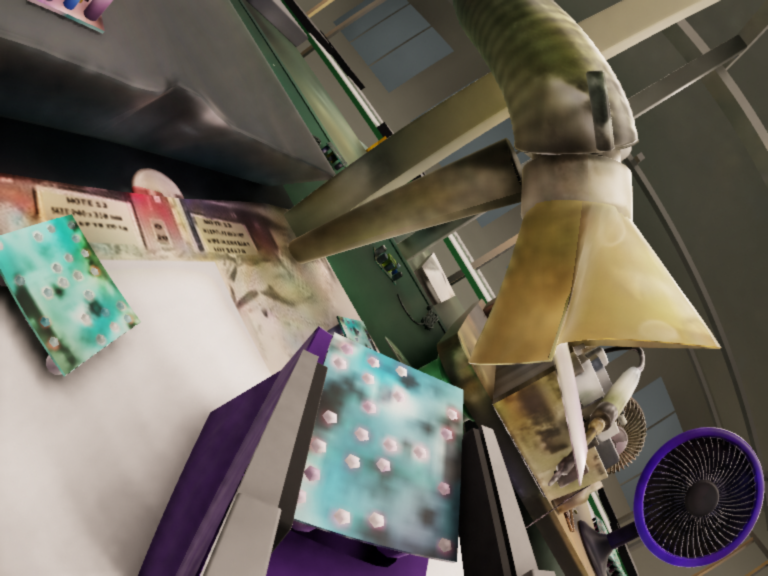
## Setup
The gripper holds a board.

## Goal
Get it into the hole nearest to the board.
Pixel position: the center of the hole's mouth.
(359,471)
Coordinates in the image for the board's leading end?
(361,466)
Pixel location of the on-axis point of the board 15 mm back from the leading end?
(385,444)
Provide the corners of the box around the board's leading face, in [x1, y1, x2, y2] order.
[275, 376, 423, 563]
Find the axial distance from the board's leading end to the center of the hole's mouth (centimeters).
0.32 cm
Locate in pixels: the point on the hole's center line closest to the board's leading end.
(366,468)
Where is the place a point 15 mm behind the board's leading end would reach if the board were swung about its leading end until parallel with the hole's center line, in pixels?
(393,447)
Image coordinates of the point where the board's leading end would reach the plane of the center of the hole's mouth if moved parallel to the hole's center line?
(354,469)
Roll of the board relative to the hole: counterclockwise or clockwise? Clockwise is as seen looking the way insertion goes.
Counterclockwise
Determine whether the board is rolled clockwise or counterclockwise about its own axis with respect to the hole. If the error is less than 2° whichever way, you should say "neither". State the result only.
Counterclockwise
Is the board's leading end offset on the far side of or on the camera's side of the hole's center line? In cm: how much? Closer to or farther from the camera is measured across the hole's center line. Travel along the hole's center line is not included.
Camera's side, 0.12 cm
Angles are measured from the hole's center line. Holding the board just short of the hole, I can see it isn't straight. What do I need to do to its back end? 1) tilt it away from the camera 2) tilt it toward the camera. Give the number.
1
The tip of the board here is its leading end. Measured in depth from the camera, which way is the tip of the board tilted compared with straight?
Away from the camera
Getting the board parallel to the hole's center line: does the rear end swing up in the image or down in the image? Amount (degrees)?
Down, 6°
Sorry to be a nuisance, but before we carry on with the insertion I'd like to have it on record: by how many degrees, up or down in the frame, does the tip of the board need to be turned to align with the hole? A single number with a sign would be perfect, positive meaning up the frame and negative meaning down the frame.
+6°
